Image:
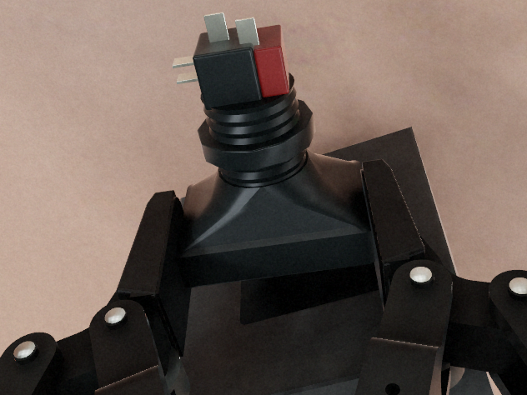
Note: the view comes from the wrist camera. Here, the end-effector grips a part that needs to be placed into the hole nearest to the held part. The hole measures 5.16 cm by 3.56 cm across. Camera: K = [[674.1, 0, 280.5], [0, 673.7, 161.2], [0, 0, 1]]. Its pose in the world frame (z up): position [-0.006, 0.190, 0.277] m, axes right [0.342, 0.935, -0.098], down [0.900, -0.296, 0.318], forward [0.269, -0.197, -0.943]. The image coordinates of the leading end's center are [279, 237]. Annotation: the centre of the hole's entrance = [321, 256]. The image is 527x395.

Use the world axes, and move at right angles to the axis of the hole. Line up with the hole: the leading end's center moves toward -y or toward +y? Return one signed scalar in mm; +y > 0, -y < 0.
6.9
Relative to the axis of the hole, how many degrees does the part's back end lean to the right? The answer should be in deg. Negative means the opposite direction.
13.0
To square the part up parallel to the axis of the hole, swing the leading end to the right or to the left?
right
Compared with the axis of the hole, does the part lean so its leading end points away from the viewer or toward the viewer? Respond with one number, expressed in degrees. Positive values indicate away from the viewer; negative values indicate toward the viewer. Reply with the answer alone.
-4.6
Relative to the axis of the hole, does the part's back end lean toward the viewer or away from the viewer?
away
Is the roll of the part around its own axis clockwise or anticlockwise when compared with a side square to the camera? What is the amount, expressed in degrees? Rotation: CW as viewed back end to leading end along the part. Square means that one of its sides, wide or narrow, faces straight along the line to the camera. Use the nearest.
clockwise, 7.3°
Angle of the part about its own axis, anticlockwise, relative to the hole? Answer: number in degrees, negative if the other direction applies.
0.8
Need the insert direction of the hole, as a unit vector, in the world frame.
[0.93, 0.00, -0.36]
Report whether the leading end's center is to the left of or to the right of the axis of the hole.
left
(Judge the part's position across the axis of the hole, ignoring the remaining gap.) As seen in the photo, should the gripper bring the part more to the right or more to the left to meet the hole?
It should bring it more to the right.
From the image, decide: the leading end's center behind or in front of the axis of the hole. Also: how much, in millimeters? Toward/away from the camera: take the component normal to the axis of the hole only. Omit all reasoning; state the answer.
in front, 3.5 mm
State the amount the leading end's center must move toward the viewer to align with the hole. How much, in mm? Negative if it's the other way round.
-3.5
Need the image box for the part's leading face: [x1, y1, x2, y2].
[182, 190, 378, 290]
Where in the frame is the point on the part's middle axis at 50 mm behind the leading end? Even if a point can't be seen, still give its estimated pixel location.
[243, 70]
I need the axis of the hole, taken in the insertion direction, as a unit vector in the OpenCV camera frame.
[0.35, 0.73, 0.59]
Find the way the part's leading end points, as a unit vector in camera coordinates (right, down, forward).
[0.17, 0.85, 0.50]
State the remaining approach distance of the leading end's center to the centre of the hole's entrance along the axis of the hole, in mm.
17.6 mm
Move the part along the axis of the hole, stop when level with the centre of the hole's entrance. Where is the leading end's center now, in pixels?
[300, 276]
